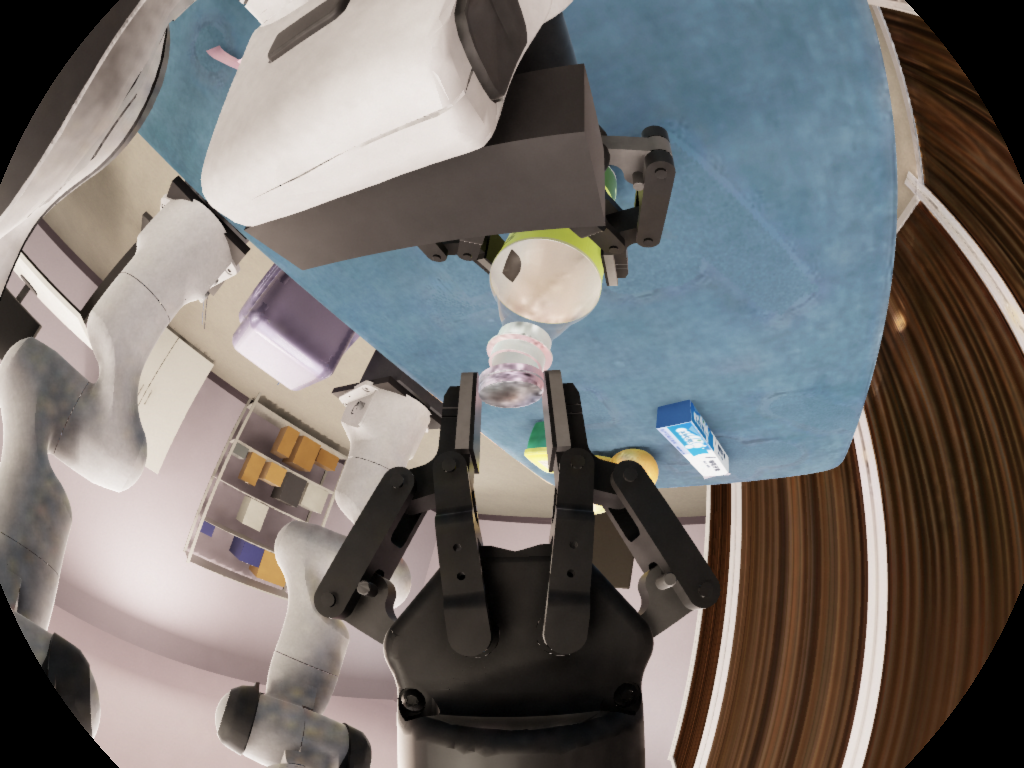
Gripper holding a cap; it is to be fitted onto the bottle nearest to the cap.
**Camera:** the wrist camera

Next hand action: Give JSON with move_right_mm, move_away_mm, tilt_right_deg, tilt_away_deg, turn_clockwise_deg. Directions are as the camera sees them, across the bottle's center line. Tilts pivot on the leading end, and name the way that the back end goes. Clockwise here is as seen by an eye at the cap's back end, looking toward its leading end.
{"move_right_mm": 0.1, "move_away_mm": 3.9, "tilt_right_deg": -15, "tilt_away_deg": -3, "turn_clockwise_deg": 0}

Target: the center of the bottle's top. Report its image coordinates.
(515, 367)

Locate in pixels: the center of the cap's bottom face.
(511, 378)

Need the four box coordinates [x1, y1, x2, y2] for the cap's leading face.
[478, 362, 544, 393]

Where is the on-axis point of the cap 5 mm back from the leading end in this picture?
(511, 389)

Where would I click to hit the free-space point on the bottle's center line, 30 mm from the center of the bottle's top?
(499, 425)

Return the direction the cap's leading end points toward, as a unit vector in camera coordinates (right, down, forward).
[-0.03, -0.89, 0.45]

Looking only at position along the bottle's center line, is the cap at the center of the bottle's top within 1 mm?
no

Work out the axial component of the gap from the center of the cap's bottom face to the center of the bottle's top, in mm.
9.0 mm

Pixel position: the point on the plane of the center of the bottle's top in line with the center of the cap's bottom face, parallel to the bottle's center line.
(515, 362)
